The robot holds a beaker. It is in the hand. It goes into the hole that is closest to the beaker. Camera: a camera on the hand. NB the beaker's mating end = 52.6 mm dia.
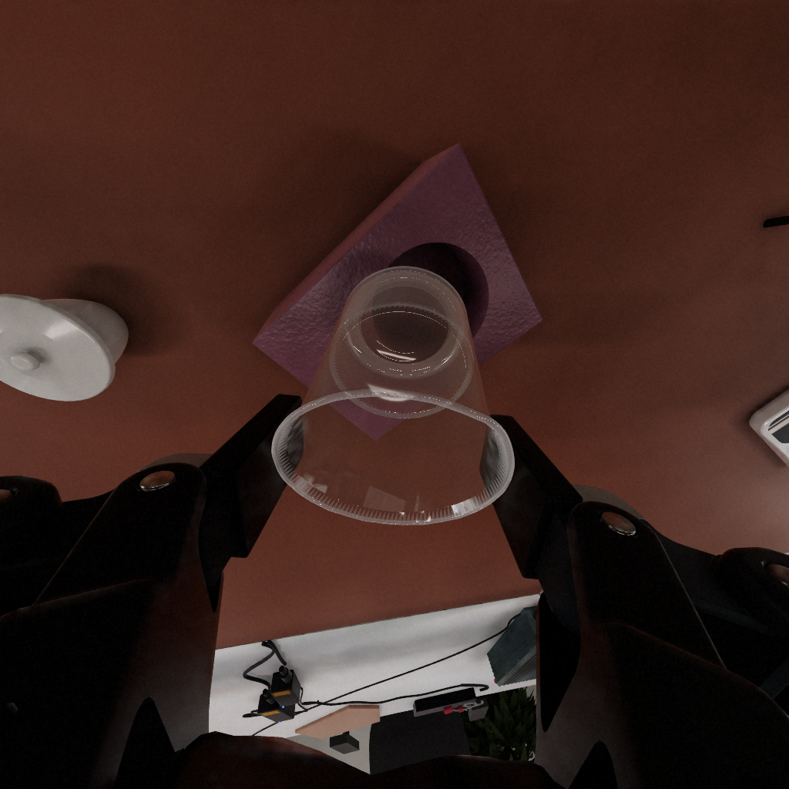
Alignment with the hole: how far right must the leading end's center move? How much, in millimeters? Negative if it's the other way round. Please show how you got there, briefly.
Leading end at (404, 326), hole at (431, 309)
Gap along the axis ≈ 8.0 mm
Pushed straight in, it lands at (401, 320)
Its miss has a component of 29.9 px left
Scale that way ≈ 2.17 px/mm
Offset = 29.9 / 2.17 = 13.8 mm
=> 13.8

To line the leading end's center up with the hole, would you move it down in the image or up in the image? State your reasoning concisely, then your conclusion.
Leading end at (404, 326), hole at (431, 309)
Gap along the axis ≈ 8.0 mm
Pushed straight in, it lands at (401, 320)
Its miss has a component of 10.0 px down in the image
Scale that way ≈ 2.19 px/mm
Offset = 10.0 / 2.19 = 4.6 mm
=> up

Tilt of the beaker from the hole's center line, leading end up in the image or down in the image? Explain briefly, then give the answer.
Leading end at (404, 326)
50 mm back along its center line: (396, 412)
If it were straight, that would be at (436, 388)
The difference has a component of 25.1 px down in the image
At about 2.79 px/mm, that's 25.1 / 2.79 = 9.0 mm
Its back end leans asin(9.0 / 50) = 10° that way, so its leading end points up in the image
=> up

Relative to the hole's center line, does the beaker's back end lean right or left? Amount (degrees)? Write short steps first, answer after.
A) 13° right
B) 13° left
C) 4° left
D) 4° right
Leading end at (404, 326)
50 mm back along its center line: (396, 412)
If it were straight, that would be at (436, 388)
The difference has a component of 37.0 px left
At about 3.34 px/mm, that's 37.0 / 3.34 = 11.1 mm
Its back end leans asin(11.1 / 50) = 13° that way, so its leading end points right
=> B
